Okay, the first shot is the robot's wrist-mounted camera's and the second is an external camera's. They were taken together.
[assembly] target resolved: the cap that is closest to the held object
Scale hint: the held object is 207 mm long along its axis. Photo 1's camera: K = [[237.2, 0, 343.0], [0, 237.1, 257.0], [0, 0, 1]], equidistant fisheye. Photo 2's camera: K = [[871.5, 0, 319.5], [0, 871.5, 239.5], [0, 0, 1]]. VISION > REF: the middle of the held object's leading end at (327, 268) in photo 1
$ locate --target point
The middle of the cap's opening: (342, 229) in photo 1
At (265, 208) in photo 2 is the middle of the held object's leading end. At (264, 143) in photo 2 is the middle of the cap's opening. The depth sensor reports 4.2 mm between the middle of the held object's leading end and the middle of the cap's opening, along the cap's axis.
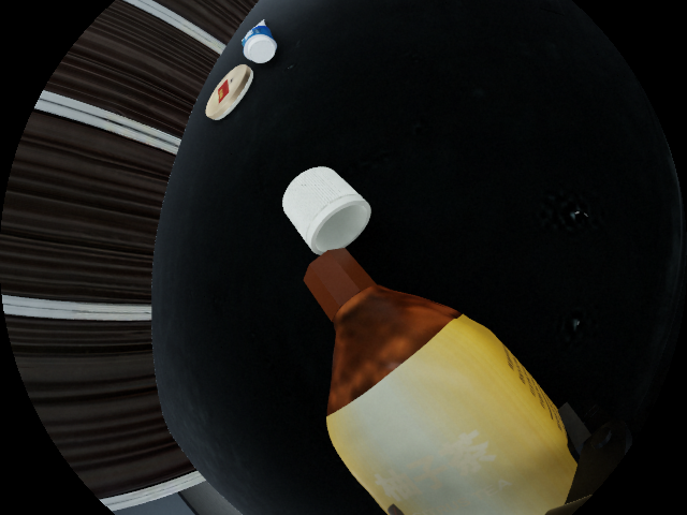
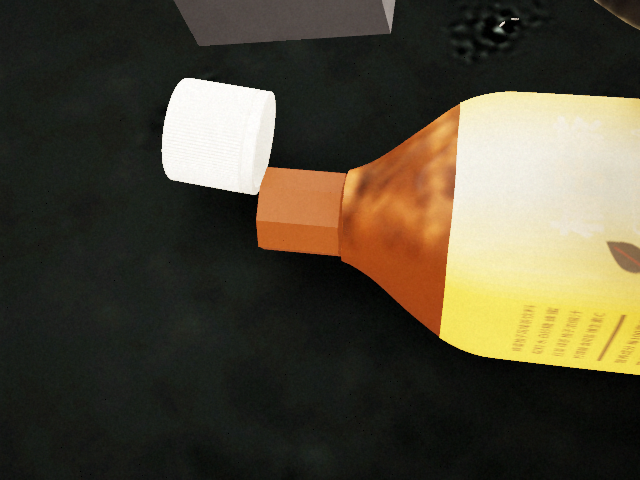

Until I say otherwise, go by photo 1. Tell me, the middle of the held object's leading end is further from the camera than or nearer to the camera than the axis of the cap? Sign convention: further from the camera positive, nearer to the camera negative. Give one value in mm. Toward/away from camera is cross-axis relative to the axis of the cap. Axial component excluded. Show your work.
Photo 1: leading end at (327, 268), cap at (342, 229)
Photo 2: leading end at (265, 208), cap at (264, 143)
Let g be the gap along the axis, d the offset away from photo 1's camera, and s the offset to the right in photo 1
s ≈ -14.7 mm
In photo 1 it looks 8.2 mm out along the axis: 0.87 g + 0.49 d + 0.04 s = 8.2
In photo 2 it looks 17.4 mm across the axis (down is positive): 0.78 d - 0.62 s = 17.4
Solving: g = 4.1 mm, d = 10.6 mm
Answer: +10.6

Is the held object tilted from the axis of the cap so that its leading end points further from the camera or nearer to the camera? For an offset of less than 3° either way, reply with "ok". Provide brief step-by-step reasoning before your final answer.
If it were straight, the held object would be seen about 66° from end-on
It's seen about 60° from end-on
Its back end leans 66 - 60 = 6° nearer to the camera, so its leading end points further from the camera
Answer: Further

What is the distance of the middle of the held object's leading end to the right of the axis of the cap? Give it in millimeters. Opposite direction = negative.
-14.7

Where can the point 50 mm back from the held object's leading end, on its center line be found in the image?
(402, 363)

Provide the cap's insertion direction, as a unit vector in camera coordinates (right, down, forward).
[-0.57, -0.71, 0.41]

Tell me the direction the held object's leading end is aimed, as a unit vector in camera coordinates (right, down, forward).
[-0.56, -0.66, 0.50]

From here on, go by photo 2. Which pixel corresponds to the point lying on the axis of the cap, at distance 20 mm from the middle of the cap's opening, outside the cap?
(334, 156)

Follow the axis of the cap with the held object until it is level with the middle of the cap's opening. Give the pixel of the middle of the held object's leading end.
(250, 206)

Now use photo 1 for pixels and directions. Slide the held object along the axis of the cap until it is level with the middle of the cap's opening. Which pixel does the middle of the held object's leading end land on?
(322, 260)

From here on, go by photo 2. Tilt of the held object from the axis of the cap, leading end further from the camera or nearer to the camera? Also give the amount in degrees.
Further, 3°

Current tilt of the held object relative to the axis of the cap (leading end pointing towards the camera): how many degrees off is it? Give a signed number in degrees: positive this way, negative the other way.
-3
